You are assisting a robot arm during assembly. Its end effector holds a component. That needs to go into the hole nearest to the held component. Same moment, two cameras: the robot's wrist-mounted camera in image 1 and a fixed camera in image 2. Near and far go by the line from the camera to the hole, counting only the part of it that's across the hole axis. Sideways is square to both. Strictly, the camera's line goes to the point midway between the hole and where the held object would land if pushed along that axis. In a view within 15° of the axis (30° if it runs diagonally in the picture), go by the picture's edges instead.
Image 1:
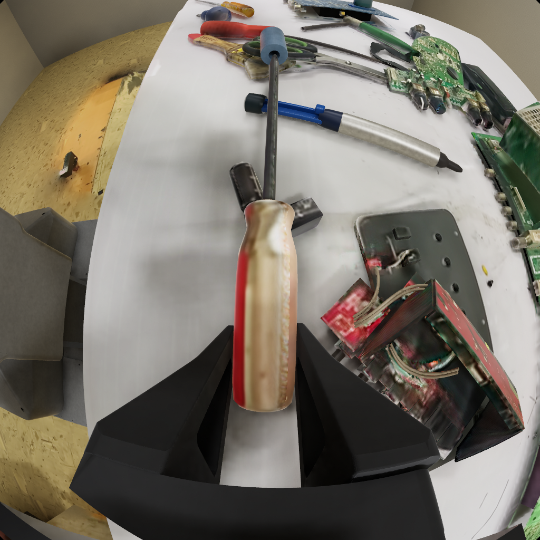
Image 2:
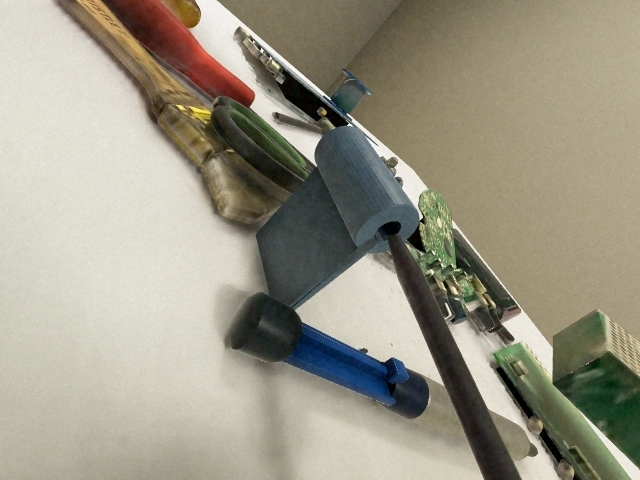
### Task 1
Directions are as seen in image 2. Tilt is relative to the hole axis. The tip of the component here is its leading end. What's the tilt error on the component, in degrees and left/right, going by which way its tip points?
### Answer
6.7° right
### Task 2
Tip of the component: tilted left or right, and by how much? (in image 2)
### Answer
Right by 6.7°
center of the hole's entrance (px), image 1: (274, 55)
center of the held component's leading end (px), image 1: (274, 55)
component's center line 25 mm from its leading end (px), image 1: (273, 74)
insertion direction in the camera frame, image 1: [-0.03, -0.96, 0.29]
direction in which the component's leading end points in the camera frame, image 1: [0.03, -0.98, 0.19]
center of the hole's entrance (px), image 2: (387, 231)
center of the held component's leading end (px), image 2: (392, 236)
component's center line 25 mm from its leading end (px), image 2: (427, 320)
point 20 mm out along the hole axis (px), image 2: (422, 290)
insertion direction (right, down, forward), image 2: [-0.30, -0.74, 0.60]
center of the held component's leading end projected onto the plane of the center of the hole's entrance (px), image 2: (389, 230)
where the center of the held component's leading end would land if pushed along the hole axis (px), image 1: (274, 54)
